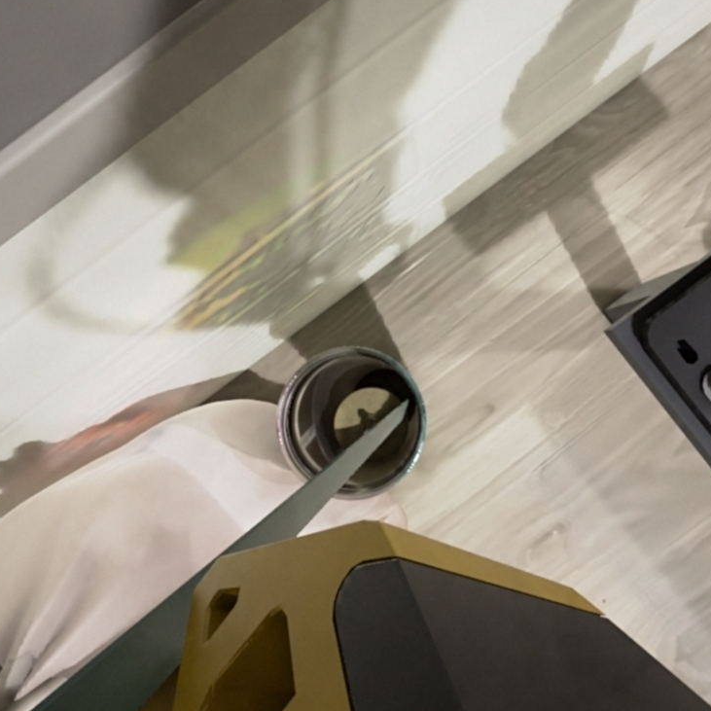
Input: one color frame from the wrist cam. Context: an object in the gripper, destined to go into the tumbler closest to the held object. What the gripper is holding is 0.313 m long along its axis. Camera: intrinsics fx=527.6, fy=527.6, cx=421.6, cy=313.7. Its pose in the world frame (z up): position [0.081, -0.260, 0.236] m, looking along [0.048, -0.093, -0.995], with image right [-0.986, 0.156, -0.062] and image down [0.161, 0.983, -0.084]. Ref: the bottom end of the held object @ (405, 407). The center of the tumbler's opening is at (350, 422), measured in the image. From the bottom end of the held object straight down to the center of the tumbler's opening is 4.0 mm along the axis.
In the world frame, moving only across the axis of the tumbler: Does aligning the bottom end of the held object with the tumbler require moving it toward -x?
No
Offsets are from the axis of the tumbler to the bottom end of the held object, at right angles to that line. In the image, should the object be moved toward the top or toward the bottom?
Bottom
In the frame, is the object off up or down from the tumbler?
up
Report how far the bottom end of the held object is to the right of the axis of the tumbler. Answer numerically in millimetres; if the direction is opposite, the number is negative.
34
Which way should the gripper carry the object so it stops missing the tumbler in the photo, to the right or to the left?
It should carry it to the left.
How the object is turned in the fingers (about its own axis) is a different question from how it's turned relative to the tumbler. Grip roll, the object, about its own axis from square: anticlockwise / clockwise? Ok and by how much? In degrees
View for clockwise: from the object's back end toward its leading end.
Anticlockwise, 20°
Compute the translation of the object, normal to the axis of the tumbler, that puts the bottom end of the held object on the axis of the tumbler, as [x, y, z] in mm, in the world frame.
[35.4, 4.0, 0.0]
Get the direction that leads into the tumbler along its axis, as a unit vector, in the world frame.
[0.00, 0.00, -1.00]
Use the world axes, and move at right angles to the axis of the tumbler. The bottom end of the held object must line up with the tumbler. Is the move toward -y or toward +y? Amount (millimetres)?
+y, 4 mm
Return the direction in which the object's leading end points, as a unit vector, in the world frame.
[-0.01, 0.00, -1.00]
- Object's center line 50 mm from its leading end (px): (395, 417)
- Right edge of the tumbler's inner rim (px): (422, 423)
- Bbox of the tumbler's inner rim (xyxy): [279, 350, 422, 496]
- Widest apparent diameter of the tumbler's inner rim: 146 px
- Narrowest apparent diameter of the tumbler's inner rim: 142 px
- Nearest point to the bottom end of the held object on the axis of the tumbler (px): (348, 423)
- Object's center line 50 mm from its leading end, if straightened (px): (396, 416)
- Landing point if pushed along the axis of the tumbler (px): (406, 407)
